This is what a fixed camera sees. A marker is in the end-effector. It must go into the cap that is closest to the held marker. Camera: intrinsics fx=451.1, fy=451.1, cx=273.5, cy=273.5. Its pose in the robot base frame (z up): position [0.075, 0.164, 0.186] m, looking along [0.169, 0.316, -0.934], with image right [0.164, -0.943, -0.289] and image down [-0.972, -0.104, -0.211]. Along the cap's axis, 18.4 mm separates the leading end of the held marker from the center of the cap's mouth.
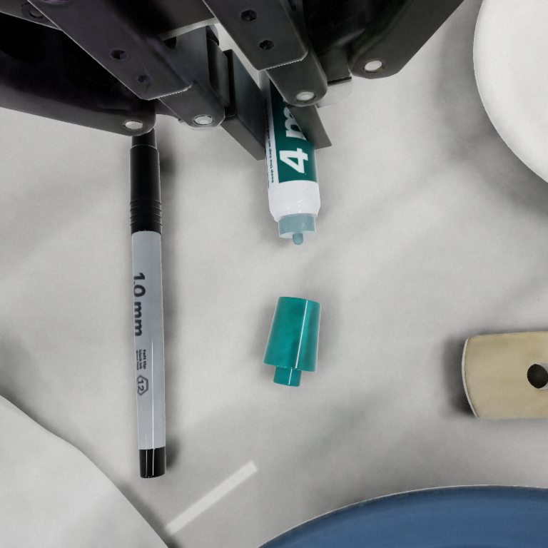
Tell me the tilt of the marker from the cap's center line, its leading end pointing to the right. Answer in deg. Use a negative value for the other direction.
14
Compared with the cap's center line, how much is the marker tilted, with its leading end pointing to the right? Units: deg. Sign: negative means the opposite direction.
14
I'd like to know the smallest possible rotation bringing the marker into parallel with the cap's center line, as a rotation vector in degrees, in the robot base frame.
[0, 8, -13]
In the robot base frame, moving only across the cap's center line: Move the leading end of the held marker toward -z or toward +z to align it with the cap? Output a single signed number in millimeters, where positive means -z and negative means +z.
3.5
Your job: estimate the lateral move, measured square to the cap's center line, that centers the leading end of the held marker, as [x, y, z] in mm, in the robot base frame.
[0.0, -2.4, -3.5]
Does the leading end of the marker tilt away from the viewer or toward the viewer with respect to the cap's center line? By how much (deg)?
5 deg away
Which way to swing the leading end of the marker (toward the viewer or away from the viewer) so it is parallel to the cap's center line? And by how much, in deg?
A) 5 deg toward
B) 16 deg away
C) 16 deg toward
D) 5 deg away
A
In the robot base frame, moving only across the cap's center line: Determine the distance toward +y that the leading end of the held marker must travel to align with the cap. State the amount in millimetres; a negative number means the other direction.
-2.4
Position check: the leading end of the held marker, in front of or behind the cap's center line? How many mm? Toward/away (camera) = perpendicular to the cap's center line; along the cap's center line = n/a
Hard to tell from this view: somewhere between 5.0 mm in front and 8.0 mm behind. I'd look again from closer, or from another side.
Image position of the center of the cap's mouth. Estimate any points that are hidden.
(299, 300)
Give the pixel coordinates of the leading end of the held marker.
(298, 245)
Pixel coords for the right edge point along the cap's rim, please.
(319, 304)
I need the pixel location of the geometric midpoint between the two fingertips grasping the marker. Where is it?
(291, 127)
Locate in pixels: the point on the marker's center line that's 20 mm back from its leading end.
(293, 188)
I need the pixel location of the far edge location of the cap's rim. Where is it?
(298, 303)
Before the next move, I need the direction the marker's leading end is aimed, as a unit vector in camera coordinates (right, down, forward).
[0.09, 0.99, -0.10]
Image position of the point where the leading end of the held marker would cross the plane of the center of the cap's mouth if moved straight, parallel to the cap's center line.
(290, 298)
